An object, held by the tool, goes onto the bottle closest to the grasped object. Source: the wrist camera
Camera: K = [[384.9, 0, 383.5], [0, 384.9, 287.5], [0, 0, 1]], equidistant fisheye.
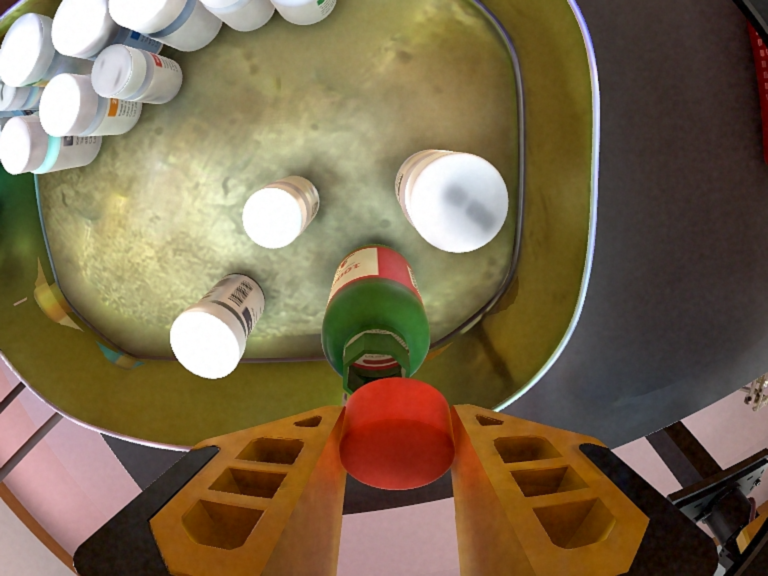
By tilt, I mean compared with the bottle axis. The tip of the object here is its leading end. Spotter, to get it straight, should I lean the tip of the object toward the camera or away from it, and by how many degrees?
Away from the camera, 5°

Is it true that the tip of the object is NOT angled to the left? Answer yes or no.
yes

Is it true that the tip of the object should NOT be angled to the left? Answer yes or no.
no

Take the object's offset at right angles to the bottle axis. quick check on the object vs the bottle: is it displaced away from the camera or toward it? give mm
toward the camera, 3 mm

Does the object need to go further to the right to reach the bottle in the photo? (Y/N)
N

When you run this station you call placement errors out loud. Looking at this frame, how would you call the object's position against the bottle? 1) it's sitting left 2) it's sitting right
2
